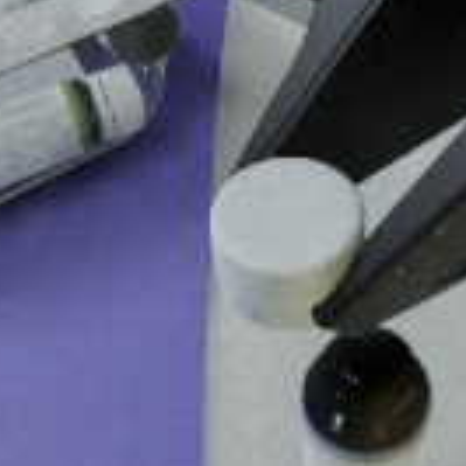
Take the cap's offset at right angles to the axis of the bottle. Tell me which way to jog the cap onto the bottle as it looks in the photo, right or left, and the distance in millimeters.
Right, 12.0 millimeters

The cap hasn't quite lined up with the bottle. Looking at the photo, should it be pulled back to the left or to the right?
It should be pulled back to the right.

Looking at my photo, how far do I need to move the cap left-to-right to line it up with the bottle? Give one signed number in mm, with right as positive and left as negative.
+12.0 mm

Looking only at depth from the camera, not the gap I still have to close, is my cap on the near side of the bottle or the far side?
It's on the far side.
